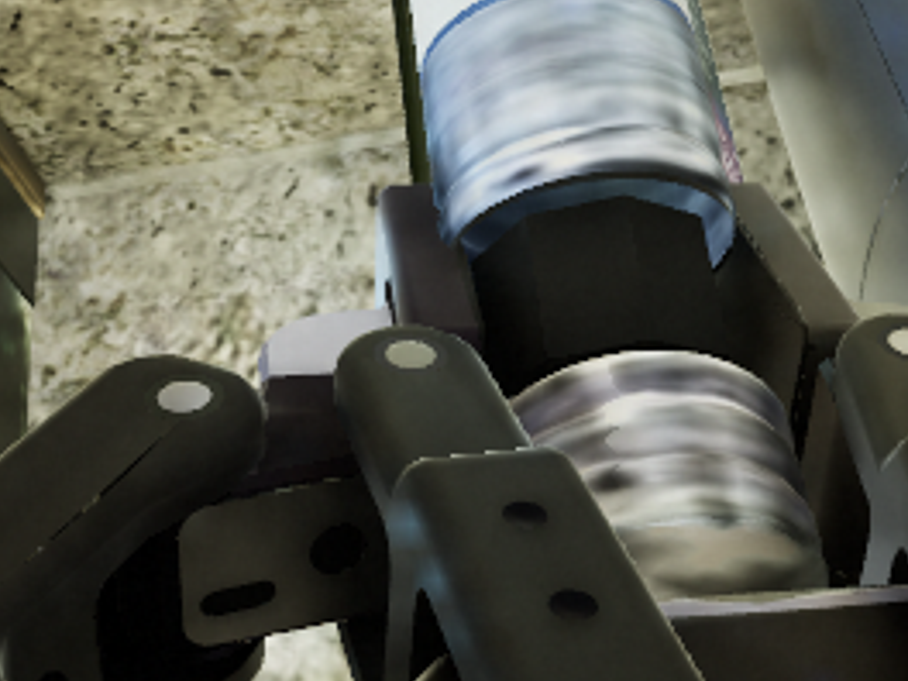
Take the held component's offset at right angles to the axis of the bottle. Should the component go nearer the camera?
No
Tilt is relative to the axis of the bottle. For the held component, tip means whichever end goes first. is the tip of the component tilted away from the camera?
yes
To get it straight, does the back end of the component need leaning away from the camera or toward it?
Away from the camera
